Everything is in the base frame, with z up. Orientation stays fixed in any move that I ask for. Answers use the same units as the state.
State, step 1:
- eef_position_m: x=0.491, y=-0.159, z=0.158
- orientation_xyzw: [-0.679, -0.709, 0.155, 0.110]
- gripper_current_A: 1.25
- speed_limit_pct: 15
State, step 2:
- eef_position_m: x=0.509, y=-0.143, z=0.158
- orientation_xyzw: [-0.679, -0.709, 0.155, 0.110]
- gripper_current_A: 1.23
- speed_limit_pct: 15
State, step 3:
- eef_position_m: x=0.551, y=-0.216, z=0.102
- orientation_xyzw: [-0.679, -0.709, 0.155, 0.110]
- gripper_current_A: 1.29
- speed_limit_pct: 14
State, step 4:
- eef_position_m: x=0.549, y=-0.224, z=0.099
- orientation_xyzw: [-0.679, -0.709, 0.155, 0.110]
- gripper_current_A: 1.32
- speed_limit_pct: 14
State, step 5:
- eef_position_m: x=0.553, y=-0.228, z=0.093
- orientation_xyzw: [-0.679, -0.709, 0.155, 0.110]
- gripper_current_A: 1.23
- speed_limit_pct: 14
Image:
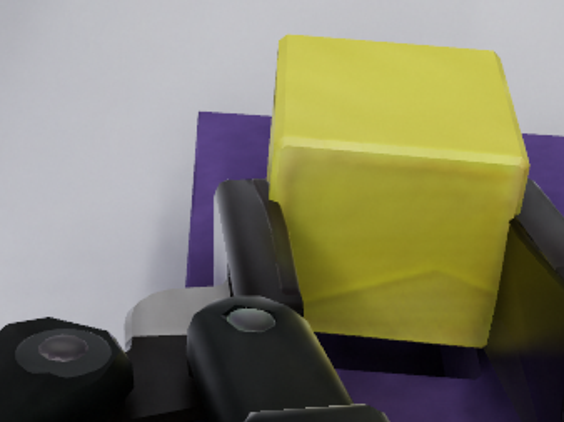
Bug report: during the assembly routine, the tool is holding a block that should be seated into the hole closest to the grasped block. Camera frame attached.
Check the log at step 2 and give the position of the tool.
x=0.509, y=-0.143, z=0.158
